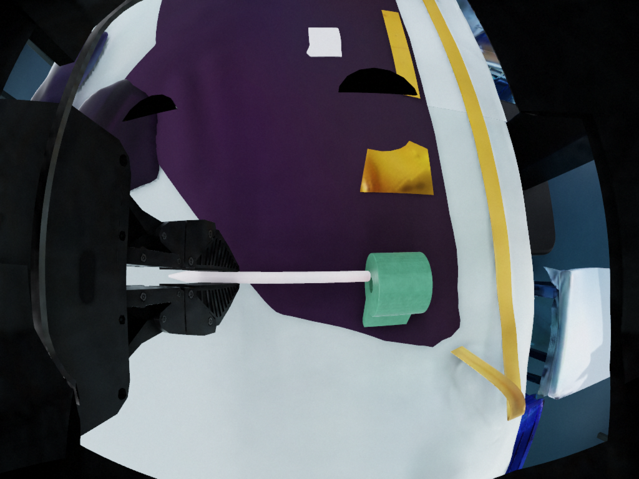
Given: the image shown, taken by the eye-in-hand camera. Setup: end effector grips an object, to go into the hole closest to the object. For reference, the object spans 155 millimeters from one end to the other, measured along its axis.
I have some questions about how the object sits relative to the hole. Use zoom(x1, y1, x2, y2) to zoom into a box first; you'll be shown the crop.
zoom(310, 220, 410, 320)
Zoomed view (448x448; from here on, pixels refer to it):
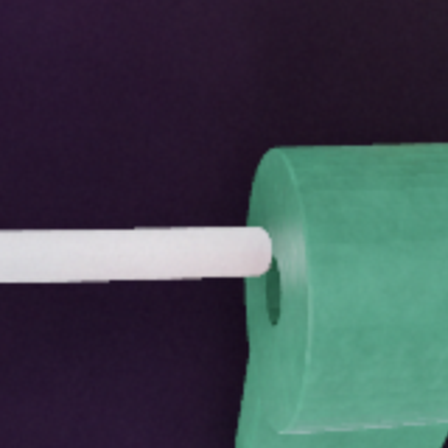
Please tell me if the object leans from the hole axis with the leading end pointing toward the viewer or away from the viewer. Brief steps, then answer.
If it were straight, the object would be seen about 78° from end-on
It's seen about 69° from end-on
Its rear end leans 78 - 69 = 9° toward the viewer, so its leading end points away from the viewer
Final answer: away
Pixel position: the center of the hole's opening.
x=273, y=291
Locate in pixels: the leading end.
x=264, y=250
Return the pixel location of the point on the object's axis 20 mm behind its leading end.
x=155, y=253
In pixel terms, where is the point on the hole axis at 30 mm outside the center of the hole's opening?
x=102, y=296
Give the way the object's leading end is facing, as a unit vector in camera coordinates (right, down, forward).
[0.98, 0.01, 0.19]
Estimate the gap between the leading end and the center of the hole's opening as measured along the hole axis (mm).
1.0
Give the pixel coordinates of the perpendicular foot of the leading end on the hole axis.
x=267, y=291
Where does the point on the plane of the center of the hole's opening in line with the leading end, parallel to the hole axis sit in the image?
x=270, y=250
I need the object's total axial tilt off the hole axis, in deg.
9
